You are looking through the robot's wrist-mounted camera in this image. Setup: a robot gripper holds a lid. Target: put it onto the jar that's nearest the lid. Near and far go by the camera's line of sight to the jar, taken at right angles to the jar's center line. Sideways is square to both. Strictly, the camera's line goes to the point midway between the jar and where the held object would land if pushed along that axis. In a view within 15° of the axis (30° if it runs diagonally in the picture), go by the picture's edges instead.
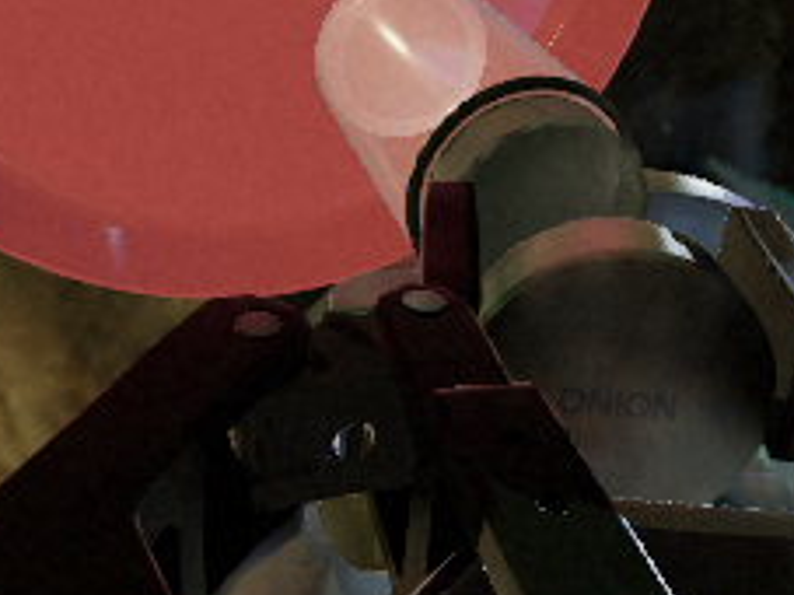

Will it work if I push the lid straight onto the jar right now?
No. Swing the lid's tail end 8° right and 16° farther from the camera, pivoting on its leading end. Shift the lid 7.2 mm right and 3.5 mm closer to the camera. Then slide it straight on.
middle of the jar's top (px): [547, 220]
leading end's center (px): [601, 358]
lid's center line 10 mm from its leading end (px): [613, 392]
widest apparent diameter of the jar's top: 223 px
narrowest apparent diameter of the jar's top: 180 px
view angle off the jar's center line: 36°
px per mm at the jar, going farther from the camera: 4.9
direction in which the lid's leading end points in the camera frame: [-0.03, -0.31, 0.95]
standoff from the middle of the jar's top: 29.6 mm
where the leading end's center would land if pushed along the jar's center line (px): [525, 260]
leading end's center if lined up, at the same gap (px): [628, 312]
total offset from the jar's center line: 8.1 mm
